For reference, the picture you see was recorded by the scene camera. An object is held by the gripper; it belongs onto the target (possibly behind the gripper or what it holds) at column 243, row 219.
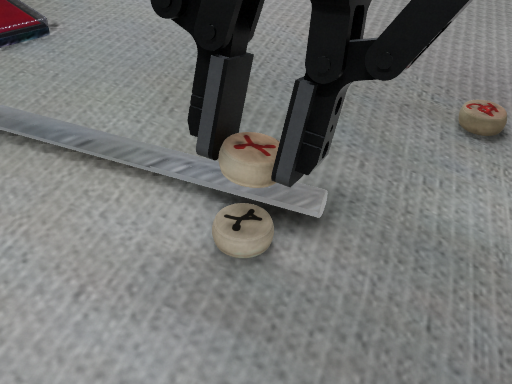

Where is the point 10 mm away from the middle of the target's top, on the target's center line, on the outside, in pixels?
[243, 199]
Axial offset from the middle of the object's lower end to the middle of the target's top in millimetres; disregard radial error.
24.3 mm
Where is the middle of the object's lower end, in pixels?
[251, 171]
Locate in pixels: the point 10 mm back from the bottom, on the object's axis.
[254, 148]
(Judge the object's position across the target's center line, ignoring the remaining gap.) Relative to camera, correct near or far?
Far
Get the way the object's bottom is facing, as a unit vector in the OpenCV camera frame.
[-0.13, 0.82, 0.56]
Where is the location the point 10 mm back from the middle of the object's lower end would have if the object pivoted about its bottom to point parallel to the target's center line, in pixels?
[251, 149]
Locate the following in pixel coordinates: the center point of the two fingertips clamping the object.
[255, 147]
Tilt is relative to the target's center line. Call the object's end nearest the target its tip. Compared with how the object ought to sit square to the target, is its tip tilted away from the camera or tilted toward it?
Toward it
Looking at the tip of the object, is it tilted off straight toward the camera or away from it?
Toward
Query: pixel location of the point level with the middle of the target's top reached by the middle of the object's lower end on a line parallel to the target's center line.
[249, 221]
